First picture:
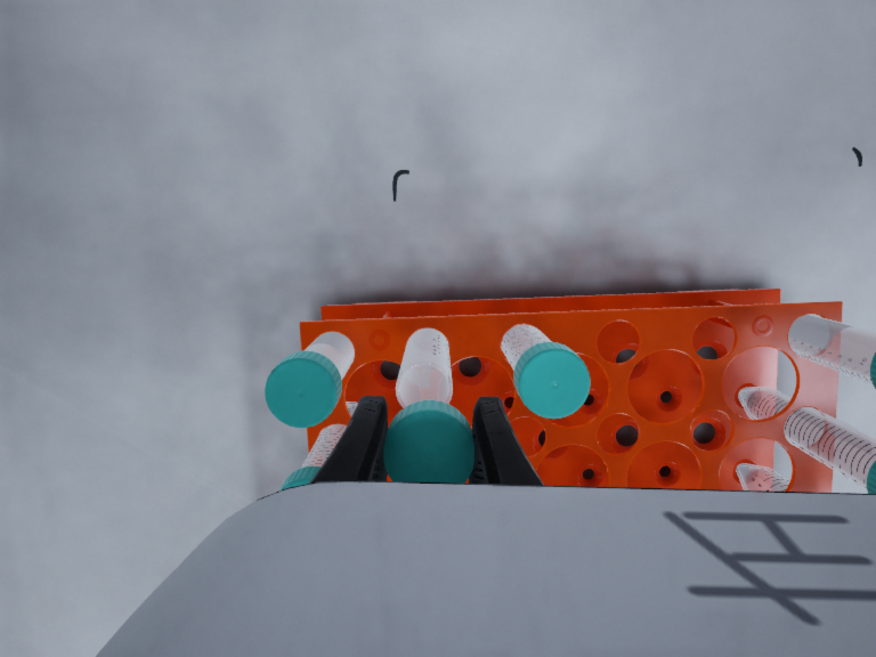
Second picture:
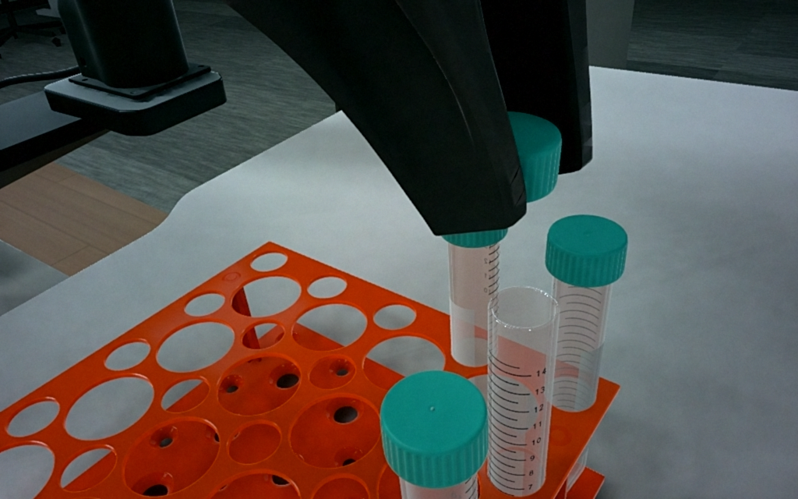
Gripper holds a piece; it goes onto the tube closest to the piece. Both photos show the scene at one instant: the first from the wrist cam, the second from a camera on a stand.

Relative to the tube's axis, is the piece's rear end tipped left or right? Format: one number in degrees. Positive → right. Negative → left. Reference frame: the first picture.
0

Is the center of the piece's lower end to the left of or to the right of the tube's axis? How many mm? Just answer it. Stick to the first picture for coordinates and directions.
2.0 mm right

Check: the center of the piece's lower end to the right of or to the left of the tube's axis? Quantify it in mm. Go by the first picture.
2.0 mm right

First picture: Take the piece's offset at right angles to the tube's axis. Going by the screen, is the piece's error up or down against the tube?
The error is down on the screen.

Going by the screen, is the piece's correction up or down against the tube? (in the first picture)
The correction is up on the screen.

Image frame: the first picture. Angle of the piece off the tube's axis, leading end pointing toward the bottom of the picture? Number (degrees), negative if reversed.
3

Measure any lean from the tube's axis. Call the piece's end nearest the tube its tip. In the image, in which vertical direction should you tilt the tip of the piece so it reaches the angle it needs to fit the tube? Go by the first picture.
Up

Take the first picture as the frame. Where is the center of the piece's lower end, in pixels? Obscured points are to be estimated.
[429, 443]

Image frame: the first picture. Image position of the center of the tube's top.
[424, 389]

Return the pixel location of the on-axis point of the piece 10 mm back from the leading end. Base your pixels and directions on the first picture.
[429, 455]

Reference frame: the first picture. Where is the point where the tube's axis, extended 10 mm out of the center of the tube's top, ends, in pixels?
[423, 398]

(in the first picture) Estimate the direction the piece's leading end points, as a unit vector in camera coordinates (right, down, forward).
[0.00, -0.10, 1.00]

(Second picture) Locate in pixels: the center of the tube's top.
[523, 307]

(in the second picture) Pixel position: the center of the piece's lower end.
[503, 178]

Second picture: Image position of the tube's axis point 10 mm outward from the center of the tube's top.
[525, 272]

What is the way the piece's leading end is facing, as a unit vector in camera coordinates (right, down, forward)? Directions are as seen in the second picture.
[0.03, 0.81, 0.58]

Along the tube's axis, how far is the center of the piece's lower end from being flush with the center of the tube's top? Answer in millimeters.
33.5 mm

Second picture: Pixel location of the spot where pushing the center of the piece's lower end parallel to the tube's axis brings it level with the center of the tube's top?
[501, 304]

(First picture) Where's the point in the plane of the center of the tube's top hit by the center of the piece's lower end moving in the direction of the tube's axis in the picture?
[431, 405]

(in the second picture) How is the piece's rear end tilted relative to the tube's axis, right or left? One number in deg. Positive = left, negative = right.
-3

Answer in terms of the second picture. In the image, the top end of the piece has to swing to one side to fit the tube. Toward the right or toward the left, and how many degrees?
Toward the left, 3°

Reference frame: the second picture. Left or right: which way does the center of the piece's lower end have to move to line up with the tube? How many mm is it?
5.2 mm right
